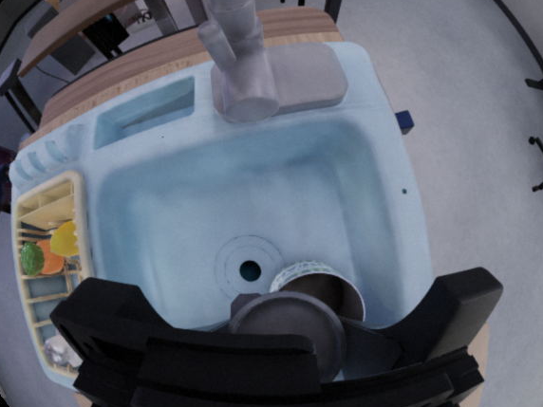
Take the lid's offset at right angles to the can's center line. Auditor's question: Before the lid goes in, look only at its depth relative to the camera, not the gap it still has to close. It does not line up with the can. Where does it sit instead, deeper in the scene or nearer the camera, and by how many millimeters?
Deeper in the scene, 7.9 mm
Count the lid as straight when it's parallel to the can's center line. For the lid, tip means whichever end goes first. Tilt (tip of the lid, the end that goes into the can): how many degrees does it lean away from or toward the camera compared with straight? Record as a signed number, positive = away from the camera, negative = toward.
13°
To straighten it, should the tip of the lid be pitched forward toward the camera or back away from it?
The tip should be pitched forward toward the camera.
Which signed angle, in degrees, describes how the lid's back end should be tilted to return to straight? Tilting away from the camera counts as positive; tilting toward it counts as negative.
+13°
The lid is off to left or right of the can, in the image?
Left
